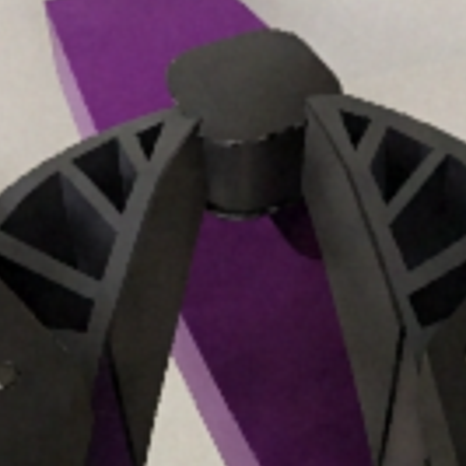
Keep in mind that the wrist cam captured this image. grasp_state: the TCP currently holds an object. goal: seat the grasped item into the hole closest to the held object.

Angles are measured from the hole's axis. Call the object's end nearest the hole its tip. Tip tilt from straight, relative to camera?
9° away from the camera.
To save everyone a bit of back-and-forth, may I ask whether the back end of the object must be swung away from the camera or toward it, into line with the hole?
Away
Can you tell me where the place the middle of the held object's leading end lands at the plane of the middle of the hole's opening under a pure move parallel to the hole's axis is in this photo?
[259, 259]
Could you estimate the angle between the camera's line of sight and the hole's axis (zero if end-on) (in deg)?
48°
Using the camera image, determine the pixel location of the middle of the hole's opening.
[334, 211]
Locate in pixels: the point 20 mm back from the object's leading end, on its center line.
[252, 84]
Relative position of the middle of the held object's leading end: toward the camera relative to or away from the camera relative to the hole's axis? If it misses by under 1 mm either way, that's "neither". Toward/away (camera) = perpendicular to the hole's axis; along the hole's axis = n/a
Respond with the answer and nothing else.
Toward
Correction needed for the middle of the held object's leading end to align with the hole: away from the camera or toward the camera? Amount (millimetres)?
Away, 15.2 mm
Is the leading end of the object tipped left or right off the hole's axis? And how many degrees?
Left, 1°
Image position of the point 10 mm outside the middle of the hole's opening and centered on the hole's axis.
[335, 177]
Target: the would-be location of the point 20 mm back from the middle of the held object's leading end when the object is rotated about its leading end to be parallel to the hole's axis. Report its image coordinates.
[250, 73]
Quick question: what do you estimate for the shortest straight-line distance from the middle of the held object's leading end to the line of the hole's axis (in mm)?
22.2 mm
